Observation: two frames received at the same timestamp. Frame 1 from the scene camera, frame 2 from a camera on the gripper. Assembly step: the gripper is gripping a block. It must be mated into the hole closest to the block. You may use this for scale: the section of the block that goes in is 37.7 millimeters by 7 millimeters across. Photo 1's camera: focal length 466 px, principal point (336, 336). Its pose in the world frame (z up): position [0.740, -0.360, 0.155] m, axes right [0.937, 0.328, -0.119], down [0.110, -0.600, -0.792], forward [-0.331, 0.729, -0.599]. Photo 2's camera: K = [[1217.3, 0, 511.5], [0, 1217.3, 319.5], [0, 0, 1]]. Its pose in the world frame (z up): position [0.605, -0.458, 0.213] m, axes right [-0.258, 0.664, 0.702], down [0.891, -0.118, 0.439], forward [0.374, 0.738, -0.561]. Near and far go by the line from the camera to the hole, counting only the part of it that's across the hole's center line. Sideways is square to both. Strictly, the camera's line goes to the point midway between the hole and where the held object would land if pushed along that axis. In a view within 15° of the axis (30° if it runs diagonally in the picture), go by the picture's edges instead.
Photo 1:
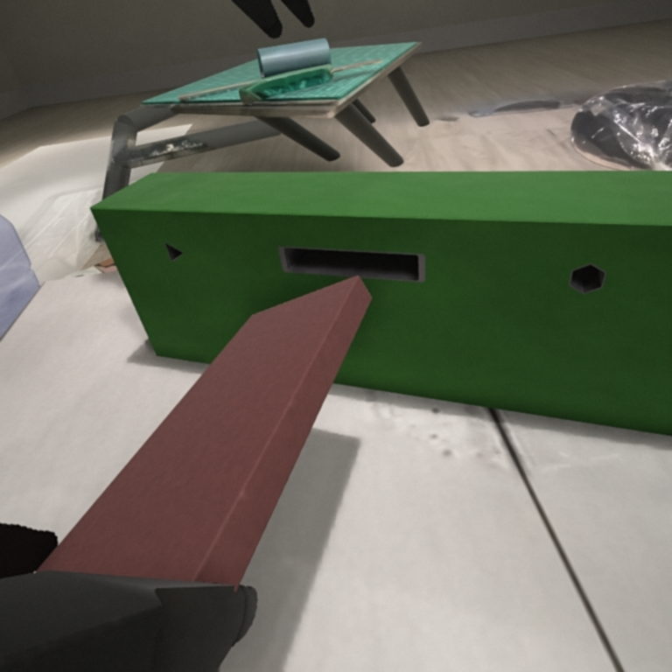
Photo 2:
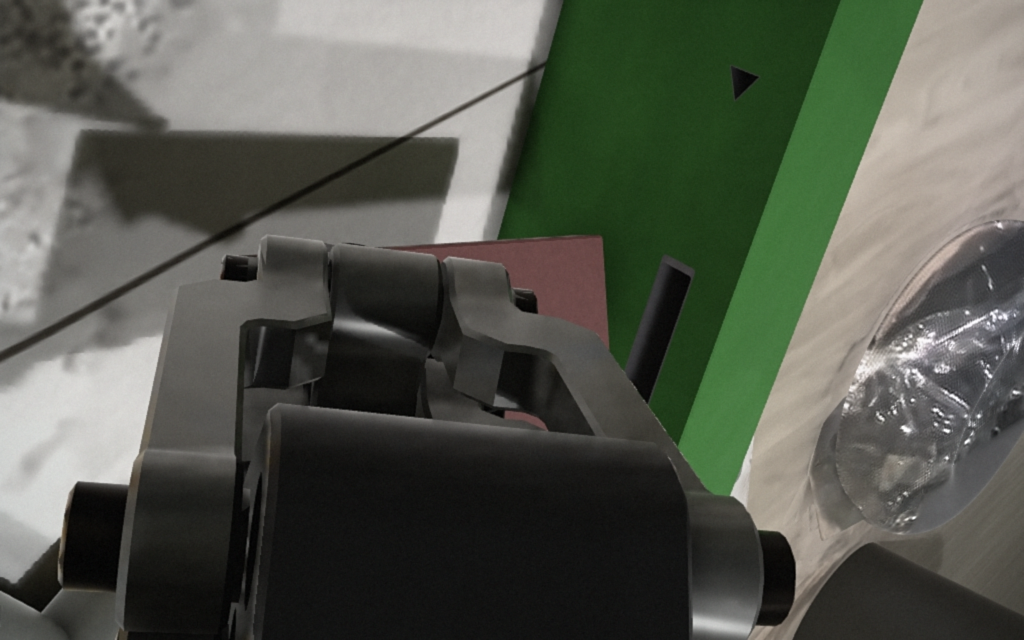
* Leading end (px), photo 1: (308, 306)
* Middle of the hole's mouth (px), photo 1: (348, 263)
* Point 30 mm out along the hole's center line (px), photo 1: (308, 328)
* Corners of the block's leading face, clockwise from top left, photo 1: (251, 314), (359, 273), (373, 297), (266, 333)
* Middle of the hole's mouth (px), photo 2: (648, 352)
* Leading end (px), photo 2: (595, 325)
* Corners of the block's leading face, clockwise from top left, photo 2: (576, 234), (604, 233), (614, 417), (586, 414)
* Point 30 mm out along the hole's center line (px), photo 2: (555, 374)
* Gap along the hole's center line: 15.8 mm
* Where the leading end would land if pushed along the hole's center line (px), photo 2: (642, 316)
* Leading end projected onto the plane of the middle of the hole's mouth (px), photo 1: (329, 275)

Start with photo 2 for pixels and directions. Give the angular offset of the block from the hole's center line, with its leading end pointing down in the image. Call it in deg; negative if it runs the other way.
0

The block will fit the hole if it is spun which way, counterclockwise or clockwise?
clockwise

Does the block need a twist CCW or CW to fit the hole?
It needs a 25° twist CW.

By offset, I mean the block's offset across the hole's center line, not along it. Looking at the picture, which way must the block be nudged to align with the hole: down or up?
Down

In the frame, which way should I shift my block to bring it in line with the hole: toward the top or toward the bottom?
bottom

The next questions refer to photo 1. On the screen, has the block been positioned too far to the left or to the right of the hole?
It has been positioned too far to the left.

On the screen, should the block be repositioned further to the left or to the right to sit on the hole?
It should be repositioned further to the right.
